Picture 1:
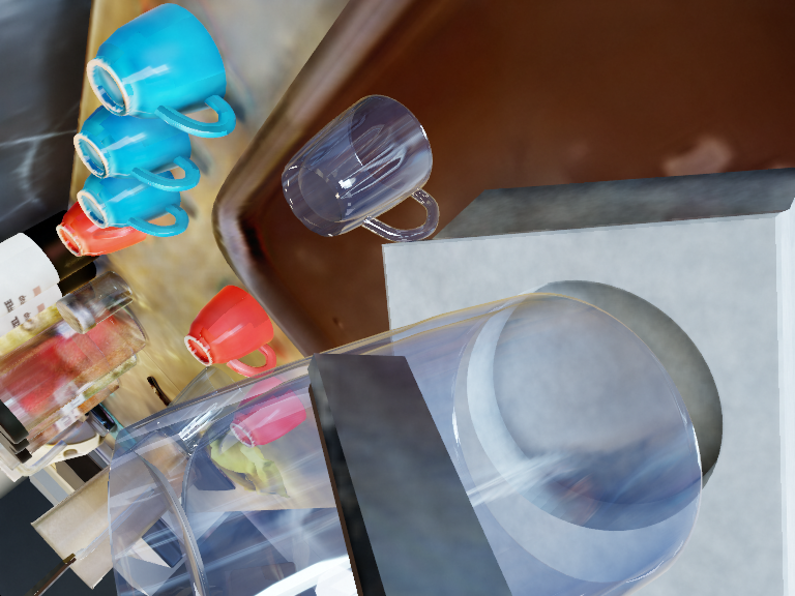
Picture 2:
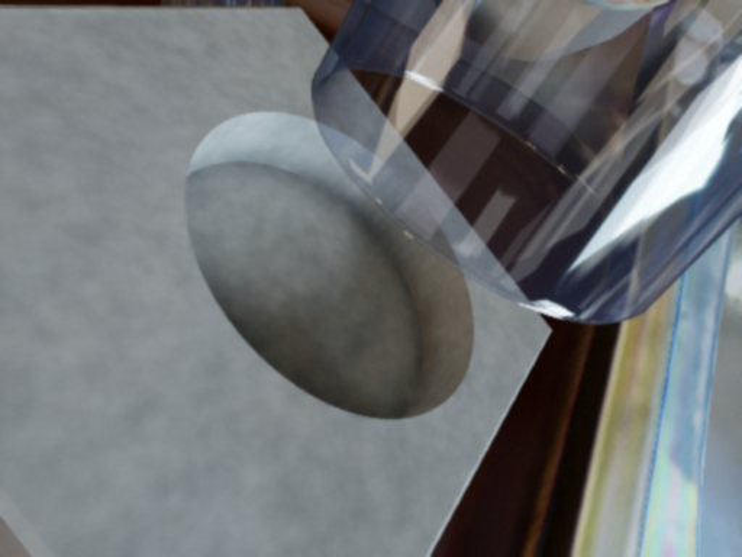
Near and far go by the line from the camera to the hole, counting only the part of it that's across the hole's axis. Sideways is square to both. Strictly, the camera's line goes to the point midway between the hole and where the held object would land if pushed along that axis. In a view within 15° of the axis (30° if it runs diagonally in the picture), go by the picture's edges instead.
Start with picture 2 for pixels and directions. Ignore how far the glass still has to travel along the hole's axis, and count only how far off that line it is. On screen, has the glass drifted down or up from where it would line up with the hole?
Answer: Down

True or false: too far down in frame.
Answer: True

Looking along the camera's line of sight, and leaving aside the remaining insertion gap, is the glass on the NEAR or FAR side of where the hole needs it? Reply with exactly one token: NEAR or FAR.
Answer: FAR

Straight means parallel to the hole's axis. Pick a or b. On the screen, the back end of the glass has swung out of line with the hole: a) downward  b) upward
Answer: b

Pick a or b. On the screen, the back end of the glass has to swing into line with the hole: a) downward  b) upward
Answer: a
